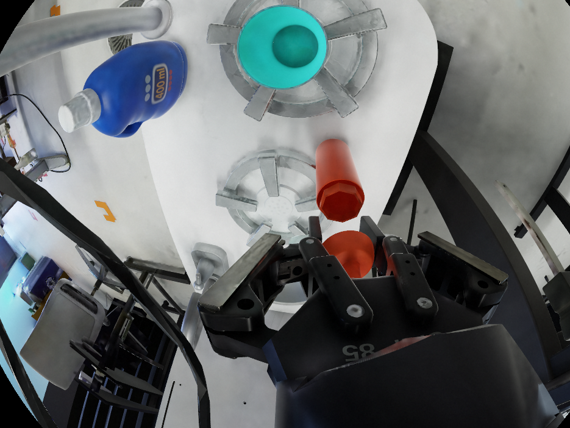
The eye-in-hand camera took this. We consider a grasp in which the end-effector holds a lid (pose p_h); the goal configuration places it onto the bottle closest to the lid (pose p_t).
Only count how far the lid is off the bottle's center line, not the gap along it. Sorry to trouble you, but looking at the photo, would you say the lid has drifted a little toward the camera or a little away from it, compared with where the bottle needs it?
away
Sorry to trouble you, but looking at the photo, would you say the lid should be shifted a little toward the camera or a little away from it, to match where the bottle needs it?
toward
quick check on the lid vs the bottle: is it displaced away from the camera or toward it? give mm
away from the camera, 12.6 mm
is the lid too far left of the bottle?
no
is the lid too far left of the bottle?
no
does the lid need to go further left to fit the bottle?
yes
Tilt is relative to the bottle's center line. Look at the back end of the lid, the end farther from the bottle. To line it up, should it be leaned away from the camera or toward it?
Away
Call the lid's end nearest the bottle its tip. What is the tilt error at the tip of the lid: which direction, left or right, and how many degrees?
Left, 8°
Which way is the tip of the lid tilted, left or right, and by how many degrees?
Left, 8 degrees
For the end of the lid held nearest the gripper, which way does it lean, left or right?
right
